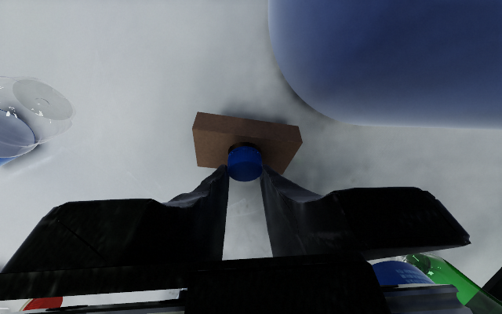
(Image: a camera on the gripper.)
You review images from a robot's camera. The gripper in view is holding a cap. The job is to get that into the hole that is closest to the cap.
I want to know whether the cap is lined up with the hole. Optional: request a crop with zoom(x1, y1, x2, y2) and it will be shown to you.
zoom(180, 100, 280, 200)
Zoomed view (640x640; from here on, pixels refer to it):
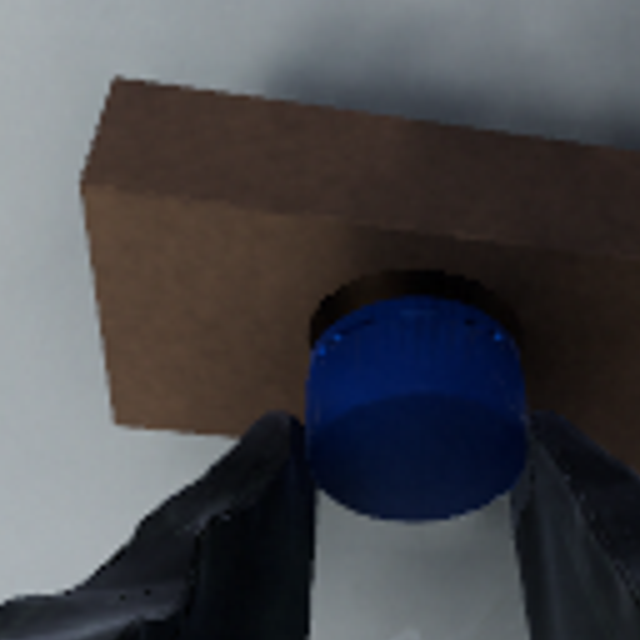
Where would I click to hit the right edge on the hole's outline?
(523, 346)
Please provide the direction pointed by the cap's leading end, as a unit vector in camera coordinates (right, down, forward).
[-0.05, -0.74, 0.67]
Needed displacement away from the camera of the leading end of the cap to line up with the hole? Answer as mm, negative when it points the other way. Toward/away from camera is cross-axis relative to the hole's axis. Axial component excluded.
-0.6
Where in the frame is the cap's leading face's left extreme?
(308, 374)
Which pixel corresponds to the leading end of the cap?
(415, 373)
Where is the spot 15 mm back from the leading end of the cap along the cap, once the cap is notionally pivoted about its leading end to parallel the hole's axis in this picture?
(412, 466)
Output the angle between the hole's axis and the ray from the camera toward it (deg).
51°
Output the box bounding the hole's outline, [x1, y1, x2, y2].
[308, 269, 524, 405]
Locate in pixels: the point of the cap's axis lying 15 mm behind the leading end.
(418, 461)
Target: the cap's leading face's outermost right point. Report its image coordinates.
(520, 372)
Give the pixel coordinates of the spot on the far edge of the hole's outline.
(414, 405)
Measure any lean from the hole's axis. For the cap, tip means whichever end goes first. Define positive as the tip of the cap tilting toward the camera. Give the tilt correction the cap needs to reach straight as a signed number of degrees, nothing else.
5
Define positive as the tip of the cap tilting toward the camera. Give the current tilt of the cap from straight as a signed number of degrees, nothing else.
-5
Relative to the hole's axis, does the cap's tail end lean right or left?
Right
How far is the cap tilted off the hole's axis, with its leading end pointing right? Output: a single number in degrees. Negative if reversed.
-3
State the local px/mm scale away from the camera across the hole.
4.5
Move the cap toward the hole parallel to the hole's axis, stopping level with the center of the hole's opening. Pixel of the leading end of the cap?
(415, 345)
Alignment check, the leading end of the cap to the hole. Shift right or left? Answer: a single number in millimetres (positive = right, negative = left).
0.1
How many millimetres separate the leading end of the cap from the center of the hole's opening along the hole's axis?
4.9 mm
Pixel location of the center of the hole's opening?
(416, 343)
